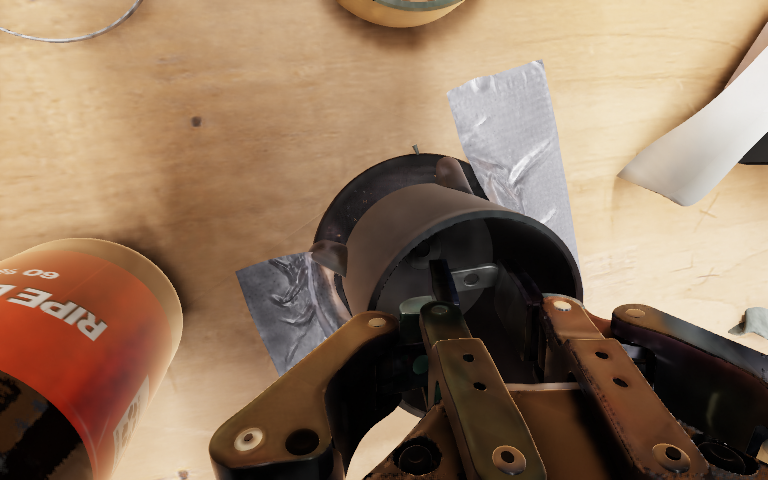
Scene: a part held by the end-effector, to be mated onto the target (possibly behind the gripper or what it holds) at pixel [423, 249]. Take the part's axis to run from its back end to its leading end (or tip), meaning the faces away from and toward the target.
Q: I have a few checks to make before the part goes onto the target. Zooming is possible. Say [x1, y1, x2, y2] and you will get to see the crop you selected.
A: [400, 170, 540, 310]
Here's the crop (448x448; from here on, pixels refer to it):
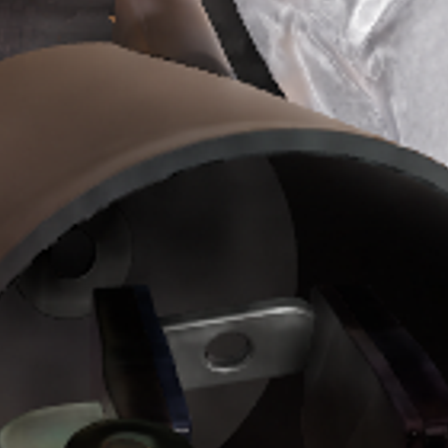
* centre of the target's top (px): (74, 255)
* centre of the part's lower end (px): (223, 338)
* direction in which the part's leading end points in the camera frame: [0.00, -0.47, 0.88]
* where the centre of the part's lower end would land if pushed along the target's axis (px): (133, 265)
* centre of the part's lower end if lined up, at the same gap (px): (155, 328)
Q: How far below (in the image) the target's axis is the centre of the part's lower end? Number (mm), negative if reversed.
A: 2.0
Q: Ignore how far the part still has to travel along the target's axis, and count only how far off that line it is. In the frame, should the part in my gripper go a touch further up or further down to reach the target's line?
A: up
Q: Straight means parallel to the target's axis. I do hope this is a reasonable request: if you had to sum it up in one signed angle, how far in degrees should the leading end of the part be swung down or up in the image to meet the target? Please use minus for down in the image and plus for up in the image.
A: -13.7°
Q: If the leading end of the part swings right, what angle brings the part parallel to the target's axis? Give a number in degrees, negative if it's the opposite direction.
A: -11.7
